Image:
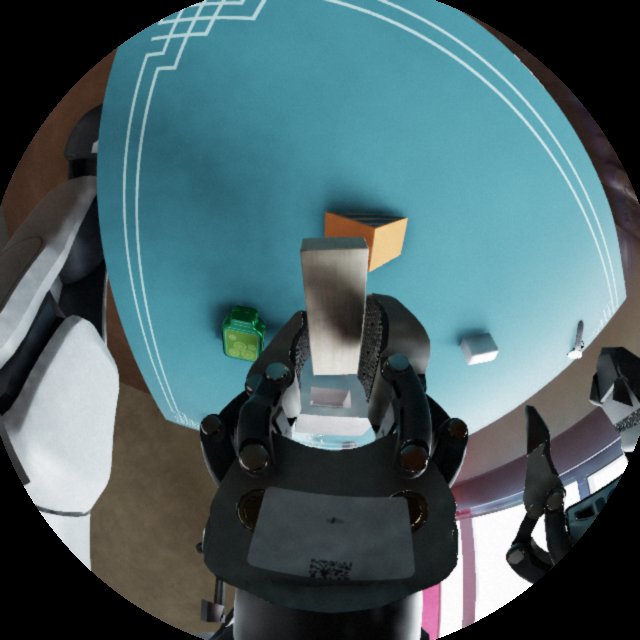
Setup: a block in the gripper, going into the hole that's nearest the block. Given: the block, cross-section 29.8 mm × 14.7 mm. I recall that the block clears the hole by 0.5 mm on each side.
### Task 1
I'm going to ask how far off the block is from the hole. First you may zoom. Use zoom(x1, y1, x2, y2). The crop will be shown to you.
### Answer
zoom(240, 270, 460, 490)
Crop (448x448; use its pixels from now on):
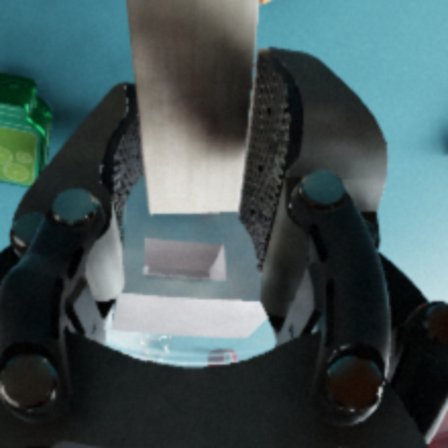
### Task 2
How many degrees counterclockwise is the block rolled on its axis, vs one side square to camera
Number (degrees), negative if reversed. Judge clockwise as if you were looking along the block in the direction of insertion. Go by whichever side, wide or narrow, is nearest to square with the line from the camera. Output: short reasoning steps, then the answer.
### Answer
Across its leading end, its midline runs from x=149, y=197 to x=236, y=194
Square to the camera, that would run from x=149, y=196 to x=236, y=196
So it's rolled about 2° counterclockwise
Answer: 2
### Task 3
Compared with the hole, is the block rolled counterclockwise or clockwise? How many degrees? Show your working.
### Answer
Across its leading end, its midline runs from x=149, y=197 to x=236, y=194
Matched to the hole, that would run from x=149, y=197 to x=236, y=195
So it's rolled about 1° counterclockwise
Answer: Counterclockwise, 1°
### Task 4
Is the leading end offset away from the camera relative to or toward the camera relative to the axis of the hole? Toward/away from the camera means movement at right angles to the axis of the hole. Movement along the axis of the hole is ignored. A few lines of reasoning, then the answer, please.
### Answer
Leading end at x=193, y=196, hole at x=185, y=259
Gap along the axis ≈ 25.9 mm
Pushed straight in, it lands at x=179, y=233
Its miss has a component of 21.8 px away from the camera
Scale that way ≈ 2.23 px/mm
Offset = 21.8 / 2.23 = 9.8 mm
Answer: Away
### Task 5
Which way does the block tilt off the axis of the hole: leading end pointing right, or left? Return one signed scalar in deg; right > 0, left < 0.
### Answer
12
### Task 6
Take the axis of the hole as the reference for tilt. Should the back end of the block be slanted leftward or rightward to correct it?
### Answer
It should be slanted rightward.
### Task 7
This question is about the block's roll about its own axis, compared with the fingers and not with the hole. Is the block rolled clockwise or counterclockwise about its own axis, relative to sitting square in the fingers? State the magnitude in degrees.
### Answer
Counterclockwise, 2°
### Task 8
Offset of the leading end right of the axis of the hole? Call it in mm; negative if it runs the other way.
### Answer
-5.7
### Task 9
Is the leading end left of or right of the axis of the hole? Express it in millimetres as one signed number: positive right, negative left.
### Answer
-5.7
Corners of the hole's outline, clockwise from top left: x=145, y=237, x=223, y=244, x=226, y=280, x=143, y=274
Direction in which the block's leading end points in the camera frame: [0.05, 0.75, 0.66]
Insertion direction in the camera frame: [-0.16, 0.71, 0.68]
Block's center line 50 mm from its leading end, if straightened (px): x=230, y=90
